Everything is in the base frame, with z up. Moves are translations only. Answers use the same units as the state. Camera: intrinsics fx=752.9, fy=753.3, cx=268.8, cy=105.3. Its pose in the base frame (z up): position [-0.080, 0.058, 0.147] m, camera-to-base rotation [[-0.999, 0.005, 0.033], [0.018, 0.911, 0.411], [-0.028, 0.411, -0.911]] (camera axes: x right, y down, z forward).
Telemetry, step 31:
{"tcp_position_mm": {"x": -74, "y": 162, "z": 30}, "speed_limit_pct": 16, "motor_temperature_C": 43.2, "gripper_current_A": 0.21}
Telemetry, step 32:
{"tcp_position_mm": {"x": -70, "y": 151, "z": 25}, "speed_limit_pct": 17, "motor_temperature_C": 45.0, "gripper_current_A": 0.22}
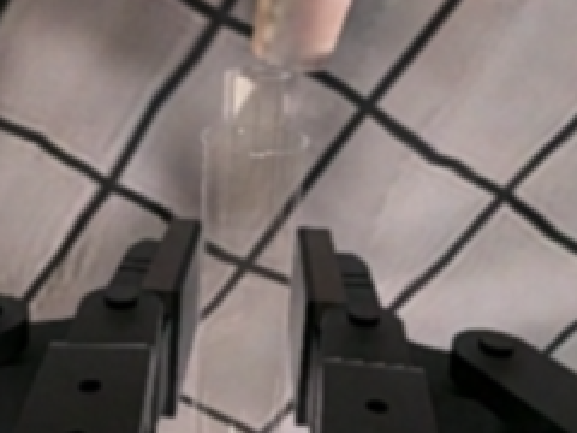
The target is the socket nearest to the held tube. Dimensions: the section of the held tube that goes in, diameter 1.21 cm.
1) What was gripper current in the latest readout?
0.22 A
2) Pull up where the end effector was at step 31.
{"x": -74, "y": 162, "z": 30}
